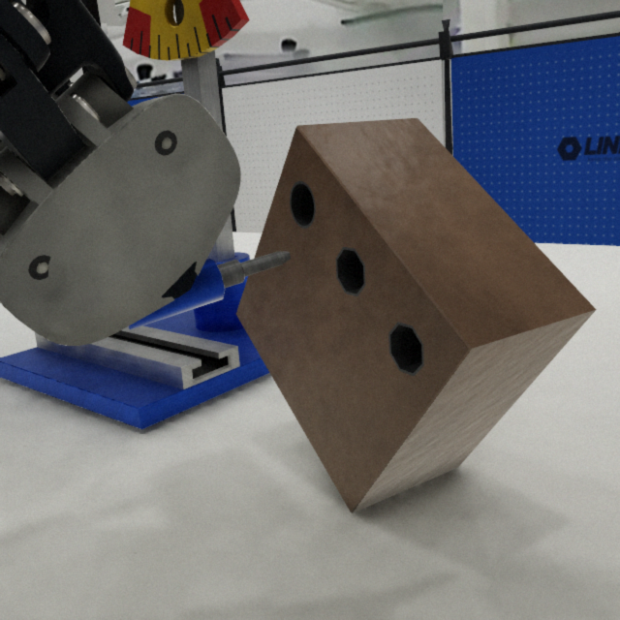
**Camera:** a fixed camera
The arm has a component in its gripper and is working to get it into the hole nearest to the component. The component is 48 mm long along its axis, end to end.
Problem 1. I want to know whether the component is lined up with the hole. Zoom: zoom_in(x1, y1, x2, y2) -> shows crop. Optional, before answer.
zoom_in(160, 100, 440, 380)
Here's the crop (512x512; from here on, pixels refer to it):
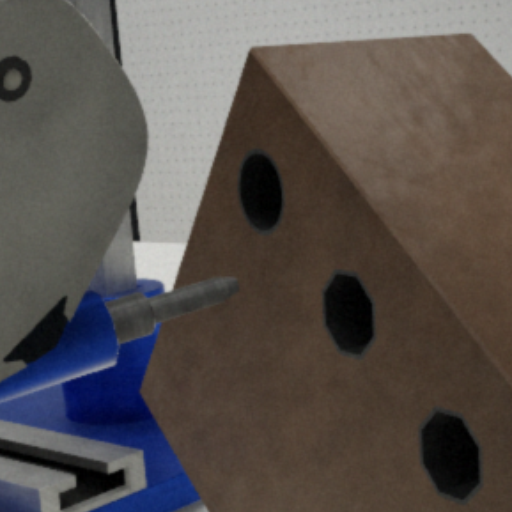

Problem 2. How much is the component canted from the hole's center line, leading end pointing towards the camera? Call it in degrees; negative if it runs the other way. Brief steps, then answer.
Leading end at (235, 284)
20 mm back along its center line: (115, 322)
If it were straight, that would be at (118, 305)
The difference has a component of 7.5 px further from the camera
At about 2.92 px/mm, that's 7.5 / 2.92 = 2.6 mm
Its tail end leans asin(2.6 / 20) = 7° that way, so its leading end points nearer to the camera
Answer: 7

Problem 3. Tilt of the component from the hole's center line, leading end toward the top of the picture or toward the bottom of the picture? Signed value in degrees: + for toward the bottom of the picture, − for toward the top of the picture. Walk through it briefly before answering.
Leading end at (235, 284)
20 mm back along its center line: (115, 322)
If it were straight, that would be at (118, 305)
The difference has a component of 15.7 px toward the bottom of the picture
At about 6.89 px/mm, that's 15.7 / 6.89 = 2.3 mm
Its tail end leans asin(2.3 / 20) = 7° that way, so its leading end points toward the top of the picture
Answer: -7

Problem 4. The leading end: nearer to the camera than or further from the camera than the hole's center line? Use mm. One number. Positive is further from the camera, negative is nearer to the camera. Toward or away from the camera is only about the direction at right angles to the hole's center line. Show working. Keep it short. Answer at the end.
Leading end at (235, 284), hole at (348, 314)
Gap along the axis ≈ 17.3 mm
Pushed straight in, it lands at (326, 268)
Its miss has a component of 12.5 px further from the camera
Scale that way ≈ 3.61 px/mm
Offset = 12.5 / 3.61 = 3.5 mm
Answer: 3.5

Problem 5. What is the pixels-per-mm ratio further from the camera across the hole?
3.7

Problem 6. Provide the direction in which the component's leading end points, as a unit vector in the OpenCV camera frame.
[0.87, -0.31, 0.40]

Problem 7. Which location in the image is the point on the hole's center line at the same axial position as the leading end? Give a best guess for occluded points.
(256, 333)
